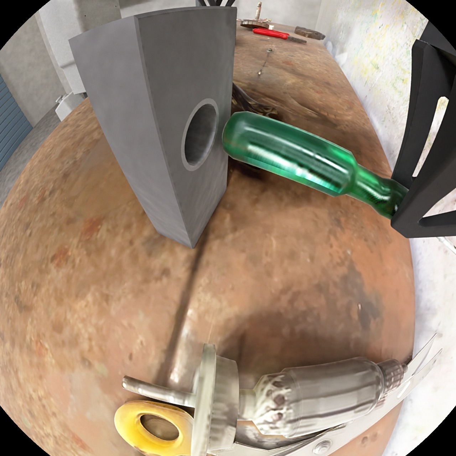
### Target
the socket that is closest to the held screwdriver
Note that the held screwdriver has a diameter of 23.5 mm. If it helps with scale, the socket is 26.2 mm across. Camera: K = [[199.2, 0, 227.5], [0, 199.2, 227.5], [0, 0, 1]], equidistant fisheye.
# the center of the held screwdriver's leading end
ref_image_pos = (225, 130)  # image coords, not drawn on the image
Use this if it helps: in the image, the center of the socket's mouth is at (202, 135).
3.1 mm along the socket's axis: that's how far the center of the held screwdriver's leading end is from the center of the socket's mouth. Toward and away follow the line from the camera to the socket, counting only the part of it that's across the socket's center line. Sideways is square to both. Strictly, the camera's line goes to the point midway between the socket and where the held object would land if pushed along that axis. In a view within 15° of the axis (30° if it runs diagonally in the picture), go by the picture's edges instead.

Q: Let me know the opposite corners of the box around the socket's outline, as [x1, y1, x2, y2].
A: [184, 103, 216, 165]

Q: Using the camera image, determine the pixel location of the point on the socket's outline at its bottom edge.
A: (194, 166)

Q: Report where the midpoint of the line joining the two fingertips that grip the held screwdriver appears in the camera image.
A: (397, 211)

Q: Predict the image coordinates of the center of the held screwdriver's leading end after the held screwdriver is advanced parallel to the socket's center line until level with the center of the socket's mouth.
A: (219, 128)

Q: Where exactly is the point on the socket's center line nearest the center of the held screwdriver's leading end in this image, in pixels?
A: (209, 137)

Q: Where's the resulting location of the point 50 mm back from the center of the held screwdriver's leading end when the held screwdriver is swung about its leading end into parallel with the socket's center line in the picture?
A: (328, 167)

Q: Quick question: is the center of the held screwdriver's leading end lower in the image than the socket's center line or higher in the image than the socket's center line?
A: higher

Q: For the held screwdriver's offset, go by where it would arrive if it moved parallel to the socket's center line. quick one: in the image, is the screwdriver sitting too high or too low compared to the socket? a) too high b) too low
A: a

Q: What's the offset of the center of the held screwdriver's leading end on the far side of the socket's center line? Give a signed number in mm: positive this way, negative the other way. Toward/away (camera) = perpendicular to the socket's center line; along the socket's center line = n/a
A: 17

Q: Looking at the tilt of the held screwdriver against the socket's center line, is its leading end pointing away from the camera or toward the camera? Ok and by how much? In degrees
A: toward, 1°
